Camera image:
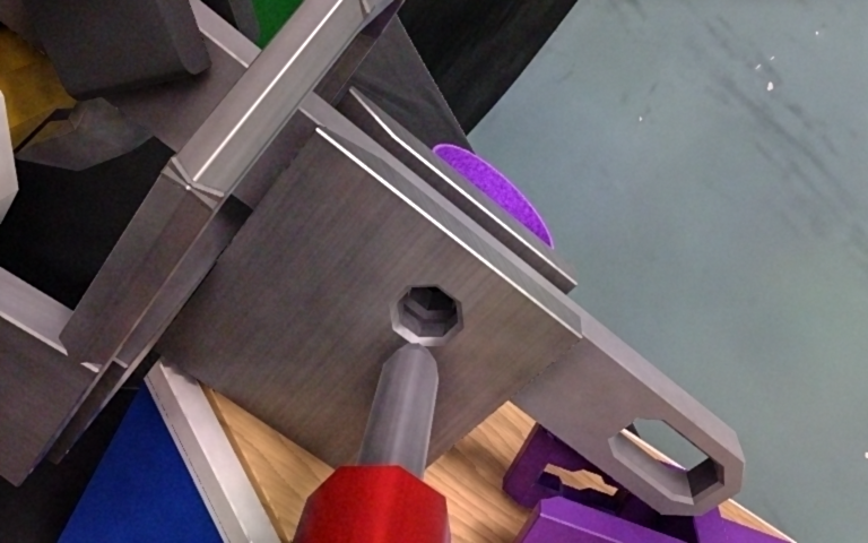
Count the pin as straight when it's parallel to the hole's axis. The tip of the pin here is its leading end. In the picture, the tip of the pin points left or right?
left

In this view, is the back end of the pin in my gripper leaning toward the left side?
No

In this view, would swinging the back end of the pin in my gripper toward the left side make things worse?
No

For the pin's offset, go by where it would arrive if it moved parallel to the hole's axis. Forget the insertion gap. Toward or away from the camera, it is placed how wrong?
Too far away from the camera

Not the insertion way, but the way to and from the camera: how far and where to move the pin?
6.5 mm closer to the camera

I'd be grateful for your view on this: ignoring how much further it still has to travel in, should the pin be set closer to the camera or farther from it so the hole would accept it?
closer

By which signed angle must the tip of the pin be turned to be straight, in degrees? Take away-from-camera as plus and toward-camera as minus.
-2.2°

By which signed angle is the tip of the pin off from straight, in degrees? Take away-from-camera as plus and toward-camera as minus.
+2.2°

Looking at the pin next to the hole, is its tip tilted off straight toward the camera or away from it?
Its tip is tilted off away from the camera.
